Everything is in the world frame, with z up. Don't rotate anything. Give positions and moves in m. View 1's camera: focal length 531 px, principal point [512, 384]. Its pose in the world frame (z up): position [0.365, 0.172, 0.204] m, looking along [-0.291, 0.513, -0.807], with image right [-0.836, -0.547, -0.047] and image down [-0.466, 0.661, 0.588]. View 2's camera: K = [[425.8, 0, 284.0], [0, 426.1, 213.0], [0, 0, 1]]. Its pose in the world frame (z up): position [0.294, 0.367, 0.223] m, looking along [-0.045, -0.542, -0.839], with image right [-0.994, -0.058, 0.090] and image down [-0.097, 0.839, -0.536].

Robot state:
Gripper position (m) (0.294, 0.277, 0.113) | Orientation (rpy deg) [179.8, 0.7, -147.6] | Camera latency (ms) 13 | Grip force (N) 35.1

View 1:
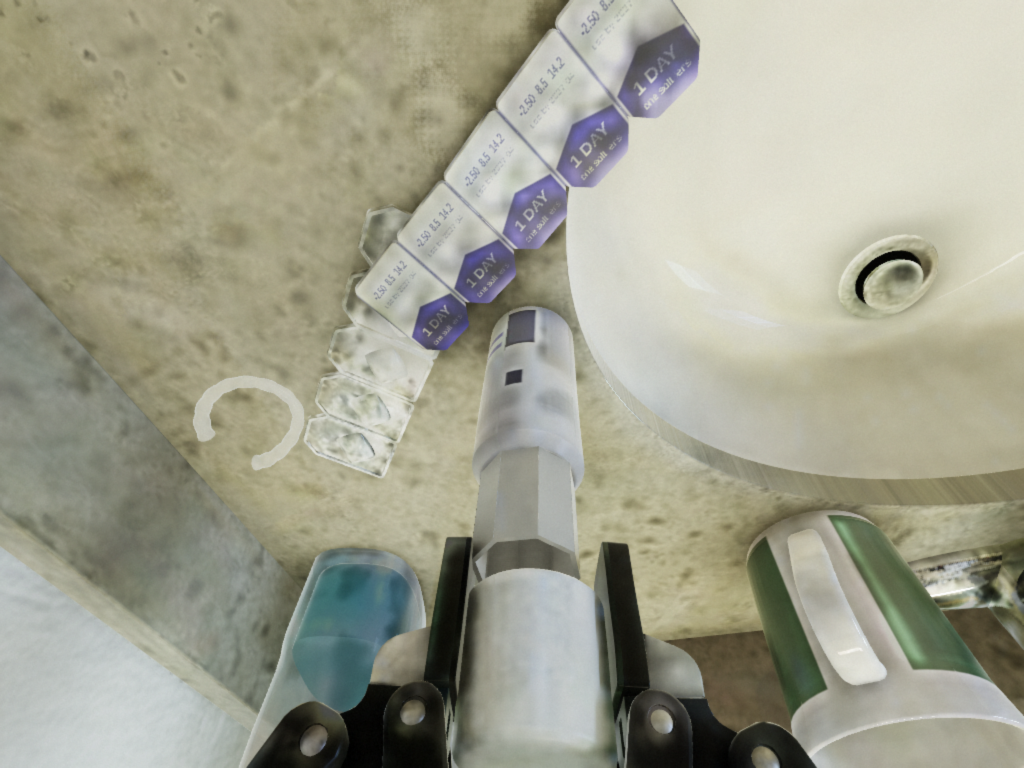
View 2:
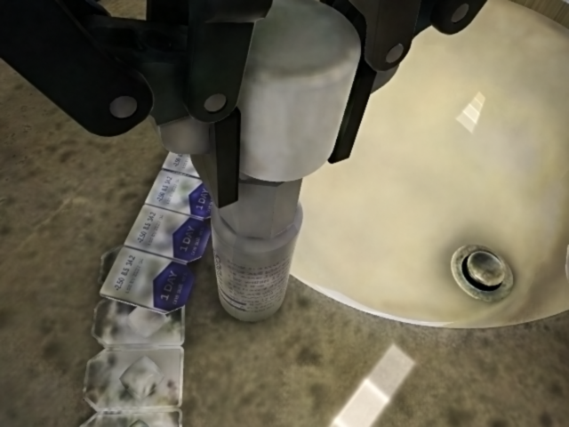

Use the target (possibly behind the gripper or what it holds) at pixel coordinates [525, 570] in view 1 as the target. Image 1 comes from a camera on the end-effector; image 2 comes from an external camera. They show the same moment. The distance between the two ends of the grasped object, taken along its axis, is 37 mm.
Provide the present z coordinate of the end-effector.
0.113 m
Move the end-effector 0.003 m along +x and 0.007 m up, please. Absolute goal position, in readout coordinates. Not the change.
(0.297, 0.277, 0.120)
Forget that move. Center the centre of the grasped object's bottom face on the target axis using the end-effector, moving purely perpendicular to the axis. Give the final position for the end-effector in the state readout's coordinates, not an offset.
(0.298, 0.275, 0.113)
